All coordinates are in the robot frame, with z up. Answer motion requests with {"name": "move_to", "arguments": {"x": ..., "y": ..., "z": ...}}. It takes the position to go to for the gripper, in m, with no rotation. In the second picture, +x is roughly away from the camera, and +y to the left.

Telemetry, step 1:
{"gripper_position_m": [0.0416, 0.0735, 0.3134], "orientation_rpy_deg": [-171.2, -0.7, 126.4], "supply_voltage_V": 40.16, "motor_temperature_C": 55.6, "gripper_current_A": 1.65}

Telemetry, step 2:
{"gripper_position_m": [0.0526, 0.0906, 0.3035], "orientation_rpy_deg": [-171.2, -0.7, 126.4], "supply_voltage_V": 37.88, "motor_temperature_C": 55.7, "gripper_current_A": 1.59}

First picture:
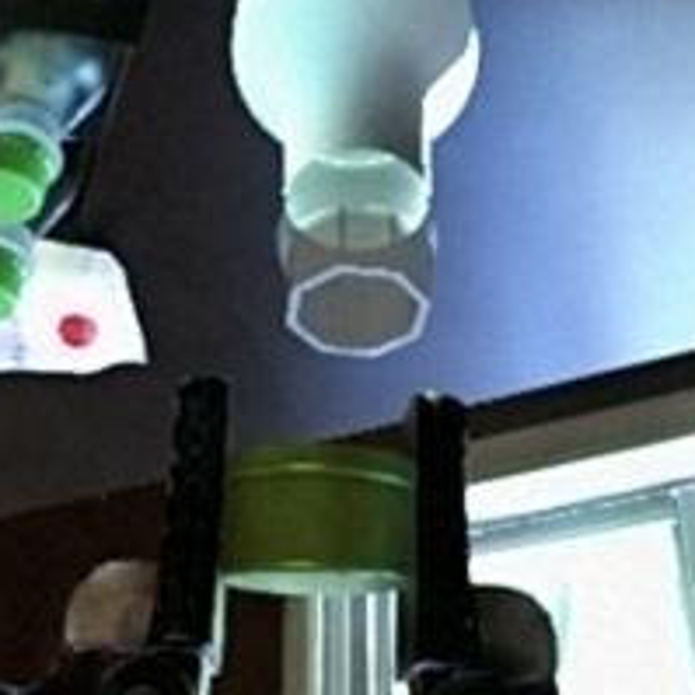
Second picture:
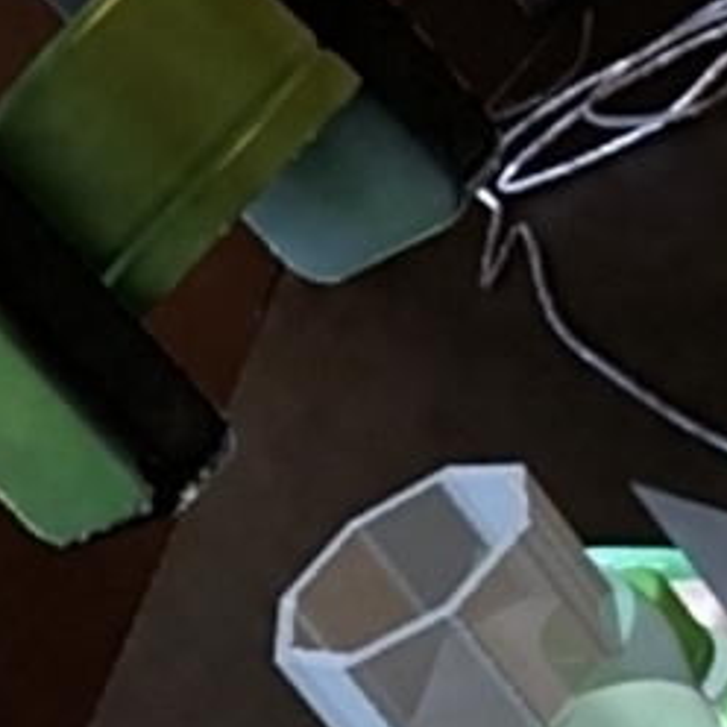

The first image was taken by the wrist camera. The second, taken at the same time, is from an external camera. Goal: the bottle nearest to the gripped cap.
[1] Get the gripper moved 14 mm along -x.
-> {"name": "move_to", "arguments": {"x": 0.0386, "y": 0.0906, "z": 0.3035}}

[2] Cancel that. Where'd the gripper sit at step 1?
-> [0.0416, 0.0735, 0.3134]

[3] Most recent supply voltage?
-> 37.88 V
